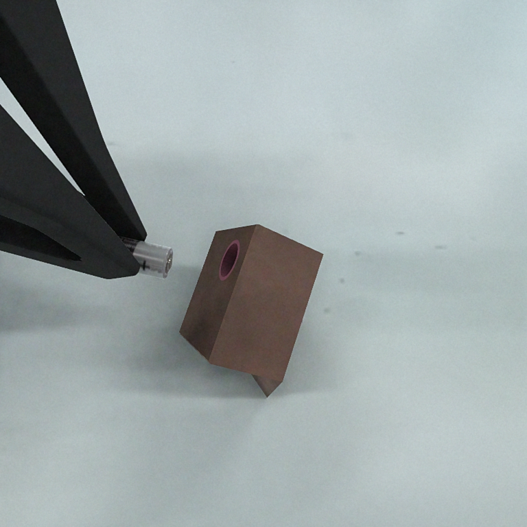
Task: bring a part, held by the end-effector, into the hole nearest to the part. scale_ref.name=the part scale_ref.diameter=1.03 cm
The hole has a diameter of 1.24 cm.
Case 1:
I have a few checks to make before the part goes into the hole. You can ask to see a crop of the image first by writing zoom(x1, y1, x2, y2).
zoom(100, 190, 250, 340)
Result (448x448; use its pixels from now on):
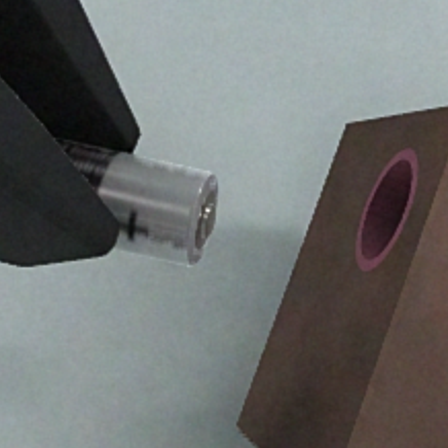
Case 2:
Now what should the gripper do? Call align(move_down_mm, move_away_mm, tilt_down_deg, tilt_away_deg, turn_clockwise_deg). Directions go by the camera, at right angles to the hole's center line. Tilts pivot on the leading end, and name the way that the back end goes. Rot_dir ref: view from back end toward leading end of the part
align(-8.0, 1.4, -8, -22, 0)
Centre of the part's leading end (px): [211, 222]
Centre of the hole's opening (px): [385, 209]
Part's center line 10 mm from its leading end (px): [118, 200]
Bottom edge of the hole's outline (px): [366, 260]
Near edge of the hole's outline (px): [403, 214]
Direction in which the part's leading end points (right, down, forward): [0.97, 0.22, 0.04]
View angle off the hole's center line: 71°
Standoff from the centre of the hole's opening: 18.1 mm
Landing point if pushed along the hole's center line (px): [364, 276]
